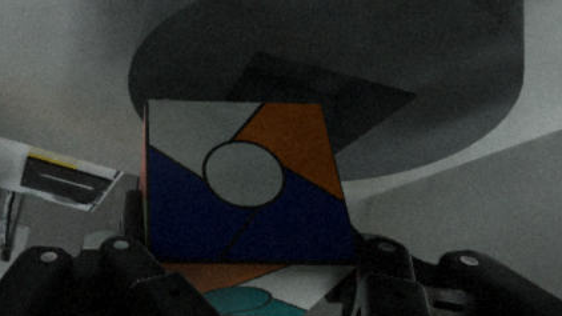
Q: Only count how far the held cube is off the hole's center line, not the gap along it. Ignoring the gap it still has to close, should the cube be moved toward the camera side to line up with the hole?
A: No
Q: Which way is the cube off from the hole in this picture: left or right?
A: left
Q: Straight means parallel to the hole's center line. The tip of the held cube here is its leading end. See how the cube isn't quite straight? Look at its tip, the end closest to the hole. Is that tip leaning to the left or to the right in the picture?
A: Left
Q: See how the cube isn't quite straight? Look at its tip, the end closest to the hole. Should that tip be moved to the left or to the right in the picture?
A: Right
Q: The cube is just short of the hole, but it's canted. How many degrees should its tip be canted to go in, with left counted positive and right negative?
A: -13°
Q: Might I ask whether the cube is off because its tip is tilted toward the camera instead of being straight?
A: No
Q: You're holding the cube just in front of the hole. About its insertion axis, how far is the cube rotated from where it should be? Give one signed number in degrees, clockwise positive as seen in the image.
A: -8°
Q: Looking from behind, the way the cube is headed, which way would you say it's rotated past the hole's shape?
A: Counterclockwise.
